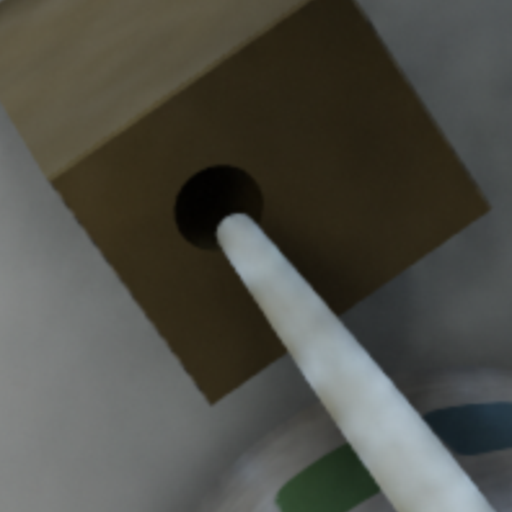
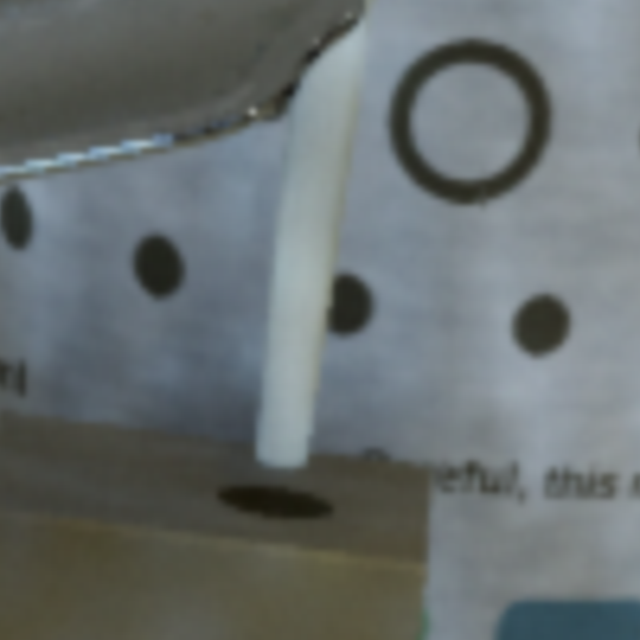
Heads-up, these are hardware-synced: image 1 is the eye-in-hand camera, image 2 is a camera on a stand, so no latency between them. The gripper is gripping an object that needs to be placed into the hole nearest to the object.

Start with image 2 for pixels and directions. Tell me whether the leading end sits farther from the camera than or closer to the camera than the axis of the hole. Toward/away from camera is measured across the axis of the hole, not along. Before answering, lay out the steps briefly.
Image 2: leading end at (280, 463), hole at (275, 502)
Image 1: leading end at (235, 231), hole at (218, 208)
Let g be the gap along the axis, d the offset away from image 2's camera, and s the offset to the right in image 2
s ≈ 0.0 mm
In image 2 it looks 2.5 mm out along the axis: 0.97 g + 0.25 d = 2.5
In image 1 it looks 2.3 mm out along the axis: 0.41 g + 0.91 d - 0.01 s = 2.3
Solving: g = 2.2 mm, d = 1.5 mm
So: Farther
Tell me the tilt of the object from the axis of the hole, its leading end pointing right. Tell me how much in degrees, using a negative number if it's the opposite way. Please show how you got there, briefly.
Leading end at (280, 463)
10 mm back along its center line: (298, 311)
If it were straight, that would be at (299, 311)
The difference has a component of 1.1 px left
At about 15.78 px/mm, that's 1.1 / 15.78 = 0.1 mm
Its tail end leans asin(0.1 / 10) = 1° that way, so its leading end points right
So: 1
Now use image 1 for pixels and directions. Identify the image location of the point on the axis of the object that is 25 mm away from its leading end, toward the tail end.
(320, 344)
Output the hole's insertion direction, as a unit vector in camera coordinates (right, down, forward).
[-0.27, -0.29, 0.92]
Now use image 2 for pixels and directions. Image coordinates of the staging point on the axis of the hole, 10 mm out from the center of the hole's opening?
(295, 350)
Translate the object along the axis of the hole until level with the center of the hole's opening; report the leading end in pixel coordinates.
(275, 496)
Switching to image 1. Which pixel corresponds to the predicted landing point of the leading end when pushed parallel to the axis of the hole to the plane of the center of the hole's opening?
(228, 222)
